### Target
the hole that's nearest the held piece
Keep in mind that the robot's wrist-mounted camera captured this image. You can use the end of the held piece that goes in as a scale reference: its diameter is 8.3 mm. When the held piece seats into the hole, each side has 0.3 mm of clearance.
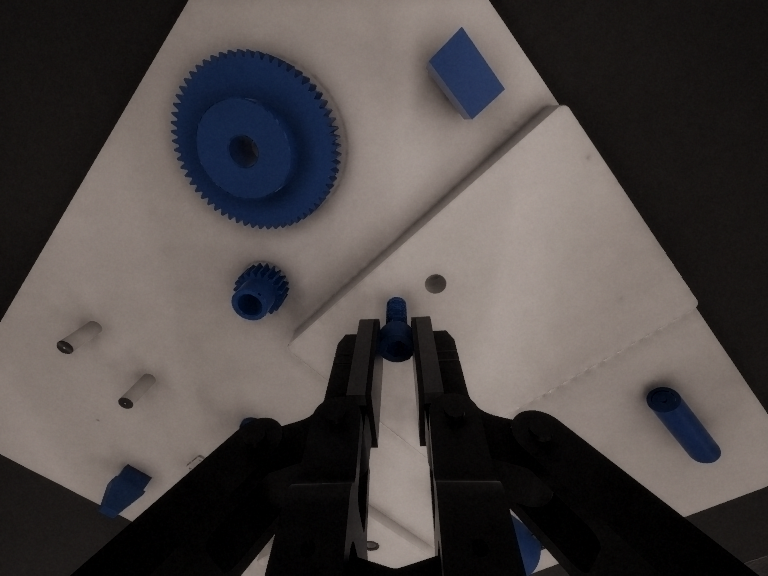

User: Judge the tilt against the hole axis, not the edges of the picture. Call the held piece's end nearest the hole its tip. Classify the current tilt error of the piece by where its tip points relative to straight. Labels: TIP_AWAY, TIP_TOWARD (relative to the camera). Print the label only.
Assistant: TIP_TOWARD
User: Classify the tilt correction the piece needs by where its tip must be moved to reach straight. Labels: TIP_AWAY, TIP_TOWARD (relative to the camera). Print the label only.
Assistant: TIP_AWAY
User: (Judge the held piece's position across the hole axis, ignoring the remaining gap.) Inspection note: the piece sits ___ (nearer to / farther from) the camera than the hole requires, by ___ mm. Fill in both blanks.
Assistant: Farther from, 5.2 mm
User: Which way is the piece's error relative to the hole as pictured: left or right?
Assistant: Left
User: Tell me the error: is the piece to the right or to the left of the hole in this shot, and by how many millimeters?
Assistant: To the left, 17.1 millimeters
